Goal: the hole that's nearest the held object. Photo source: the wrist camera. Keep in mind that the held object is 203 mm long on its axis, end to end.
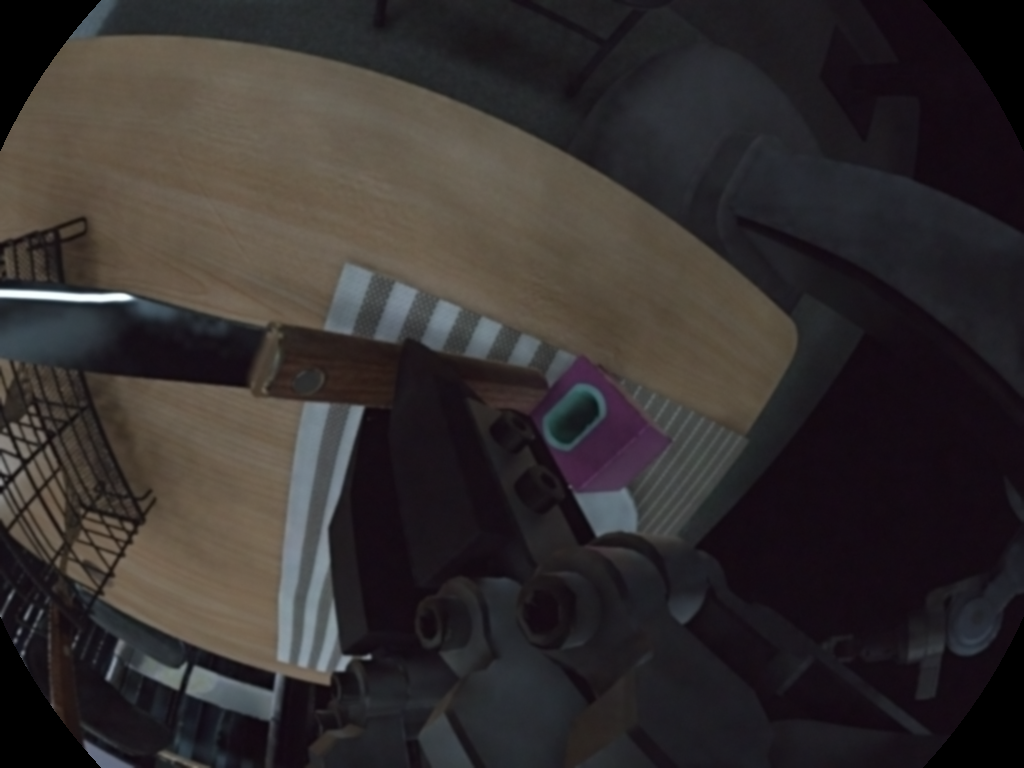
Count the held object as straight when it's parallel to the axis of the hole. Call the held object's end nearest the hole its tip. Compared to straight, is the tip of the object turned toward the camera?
No
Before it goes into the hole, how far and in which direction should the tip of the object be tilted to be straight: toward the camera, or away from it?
4° toward the camera
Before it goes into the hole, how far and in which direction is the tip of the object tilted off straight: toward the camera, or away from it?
4° away from the camera
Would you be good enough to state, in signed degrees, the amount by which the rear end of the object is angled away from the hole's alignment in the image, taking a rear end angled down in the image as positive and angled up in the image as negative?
+8°
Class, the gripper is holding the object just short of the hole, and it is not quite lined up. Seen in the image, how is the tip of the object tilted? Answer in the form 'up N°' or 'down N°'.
up 8°
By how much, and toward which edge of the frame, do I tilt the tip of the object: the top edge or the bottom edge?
8° toward the bottom edge
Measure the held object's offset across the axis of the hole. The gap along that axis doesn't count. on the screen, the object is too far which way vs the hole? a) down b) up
b
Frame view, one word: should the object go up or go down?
down
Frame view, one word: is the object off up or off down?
up
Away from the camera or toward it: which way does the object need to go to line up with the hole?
toward
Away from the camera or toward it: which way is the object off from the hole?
away
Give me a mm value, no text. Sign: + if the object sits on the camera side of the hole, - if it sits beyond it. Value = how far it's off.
-18.8
